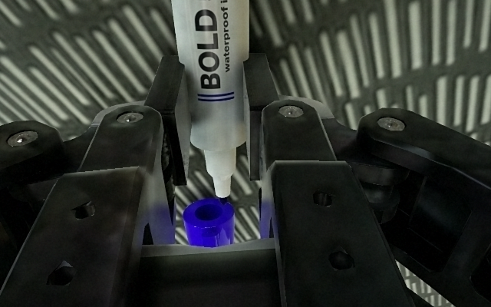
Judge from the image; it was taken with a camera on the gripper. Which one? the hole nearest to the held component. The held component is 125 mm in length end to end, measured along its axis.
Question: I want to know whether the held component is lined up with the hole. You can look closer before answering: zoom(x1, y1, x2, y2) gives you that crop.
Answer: zoom(190, 150, 290, 250)
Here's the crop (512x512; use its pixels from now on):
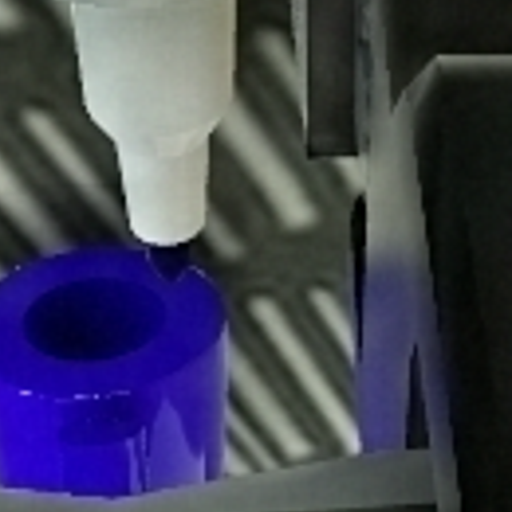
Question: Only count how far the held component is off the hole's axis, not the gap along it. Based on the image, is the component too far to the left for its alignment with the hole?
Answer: No
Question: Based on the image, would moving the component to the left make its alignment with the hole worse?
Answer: No
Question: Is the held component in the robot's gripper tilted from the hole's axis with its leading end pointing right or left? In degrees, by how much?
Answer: 0°
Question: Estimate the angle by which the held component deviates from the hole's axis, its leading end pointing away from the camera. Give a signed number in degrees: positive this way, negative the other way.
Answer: 0
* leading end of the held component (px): (171, 281)
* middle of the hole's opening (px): (93, 320)
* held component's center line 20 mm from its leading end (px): (160, 118)
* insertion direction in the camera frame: [-0.01, 0.73, 0.68]
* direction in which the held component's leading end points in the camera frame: [0.00, 0.73, 0.68]
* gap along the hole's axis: 5 mm
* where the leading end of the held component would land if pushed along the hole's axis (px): (173, 318)
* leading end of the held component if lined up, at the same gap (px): (90, 284)
